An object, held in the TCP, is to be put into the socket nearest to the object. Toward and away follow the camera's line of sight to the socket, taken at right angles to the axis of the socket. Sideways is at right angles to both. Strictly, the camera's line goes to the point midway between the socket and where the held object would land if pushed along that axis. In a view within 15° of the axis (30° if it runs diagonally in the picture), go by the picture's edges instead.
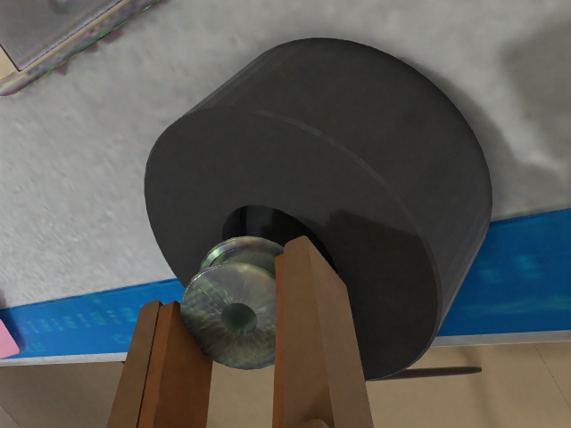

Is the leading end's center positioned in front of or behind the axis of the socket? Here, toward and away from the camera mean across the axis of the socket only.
in front

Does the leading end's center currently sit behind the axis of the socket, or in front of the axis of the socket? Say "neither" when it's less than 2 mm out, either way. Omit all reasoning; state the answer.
neither

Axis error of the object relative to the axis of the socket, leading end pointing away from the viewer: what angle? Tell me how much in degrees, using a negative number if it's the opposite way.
23

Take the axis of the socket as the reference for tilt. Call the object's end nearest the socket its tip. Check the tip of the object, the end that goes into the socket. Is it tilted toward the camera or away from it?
Away from it

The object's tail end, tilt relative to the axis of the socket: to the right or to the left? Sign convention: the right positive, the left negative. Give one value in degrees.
8
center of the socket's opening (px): (277, 260)
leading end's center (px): (253, 287)
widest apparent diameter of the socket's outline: 134 px
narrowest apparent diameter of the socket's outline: 83 px
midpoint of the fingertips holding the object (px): (241, 298)
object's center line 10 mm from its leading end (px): (240, 316)
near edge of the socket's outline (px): (306, 225)
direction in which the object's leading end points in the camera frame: [0.18, -0.40, 0.90]
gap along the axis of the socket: 0.0088 m
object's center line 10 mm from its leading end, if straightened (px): (222, 324)
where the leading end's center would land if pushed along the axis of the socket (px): (277, 257)
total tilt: 24°
